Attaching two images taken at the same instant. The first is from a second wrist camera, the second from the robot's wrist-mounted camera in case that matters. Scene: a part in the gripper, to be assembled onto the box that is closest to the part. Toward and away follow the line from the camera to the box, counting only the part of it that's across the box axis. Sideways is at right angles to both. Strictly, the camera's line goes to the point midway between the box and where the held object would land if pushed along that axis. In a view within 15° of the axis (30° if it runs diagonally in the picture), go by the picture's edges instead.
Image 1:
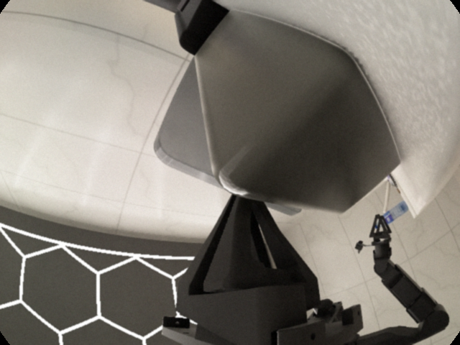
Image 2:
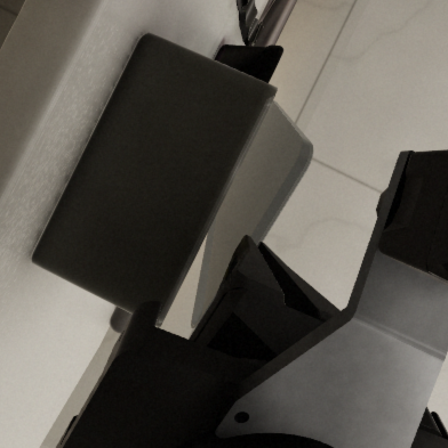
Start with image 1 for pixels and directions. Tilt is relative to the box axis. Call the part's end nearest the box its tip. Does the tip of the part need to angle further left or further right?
Further left

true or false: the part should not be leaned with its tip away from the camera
false

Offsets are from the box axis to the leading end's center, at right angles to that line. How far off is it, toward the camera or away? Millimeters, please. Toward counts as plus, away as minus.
-19.1 mm

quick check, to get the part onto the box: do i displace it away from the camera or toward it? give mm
toward the camera, 19.1 mm

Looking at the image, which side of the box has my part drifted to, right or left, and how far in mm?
Left, 20.5 mm

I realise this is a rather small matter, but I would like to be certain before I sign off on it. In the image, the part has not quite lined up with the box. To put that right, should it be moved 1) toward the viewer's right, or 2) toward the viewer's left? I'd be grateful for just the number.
1

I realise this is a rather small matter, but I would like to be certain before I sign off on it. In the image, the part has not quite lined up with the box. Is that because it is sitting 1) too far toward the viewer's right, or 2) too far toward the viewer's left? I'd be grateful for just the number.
2
